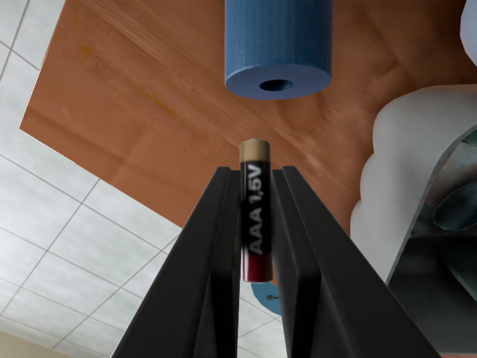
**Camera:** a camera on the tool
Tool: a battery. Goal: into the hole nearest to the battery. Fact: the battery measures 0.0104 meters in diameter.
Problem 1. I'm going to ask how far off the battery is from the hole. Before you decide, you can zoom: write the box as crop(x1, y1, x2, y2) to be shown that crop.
crop(170, 20, 380, 230)
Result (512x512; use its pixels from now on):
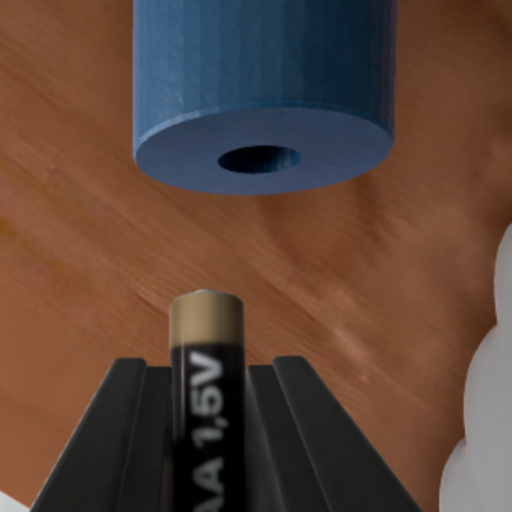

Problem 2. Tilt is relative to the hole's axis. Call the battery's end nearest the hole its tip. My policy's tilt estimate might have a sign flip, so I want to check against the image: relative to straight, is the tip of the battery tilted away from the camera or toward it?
The tip is tilted away from the camera.

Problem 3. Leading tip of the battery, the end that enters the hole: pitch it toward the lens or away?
Toward the lens

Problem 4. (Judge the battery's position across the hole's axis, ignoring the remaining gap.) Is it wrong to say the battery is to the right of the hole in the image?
Yes
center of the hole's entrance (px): [259, 160]
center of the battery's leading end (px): [206, 293]
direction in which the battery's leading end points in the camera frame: [0.00, -0.99, 0.17]
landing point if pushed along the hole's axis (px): [207, 160]
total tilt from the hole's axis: 13 deg
